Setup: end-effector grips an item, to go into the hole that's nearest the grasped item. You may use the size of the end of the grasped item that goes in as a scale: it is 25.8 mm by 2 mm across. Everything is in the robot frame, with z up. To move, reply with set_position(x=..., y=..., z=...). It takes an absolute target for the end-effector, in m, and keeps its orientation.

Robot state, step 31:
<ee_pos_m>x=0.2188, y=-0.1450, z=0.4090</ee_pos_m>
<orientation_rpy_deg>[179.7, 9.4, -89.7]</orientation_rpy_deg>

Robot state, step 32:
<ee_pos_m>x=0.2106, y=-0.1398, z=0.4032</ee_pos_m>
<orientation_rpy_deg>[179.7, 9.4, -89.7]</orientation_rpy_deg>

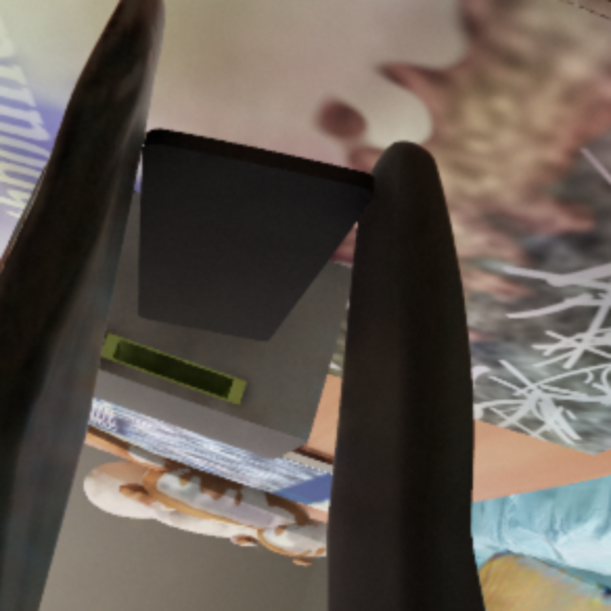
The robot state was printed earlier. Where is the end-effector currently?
x=0.2106, y=-0.1398, z=0.4032
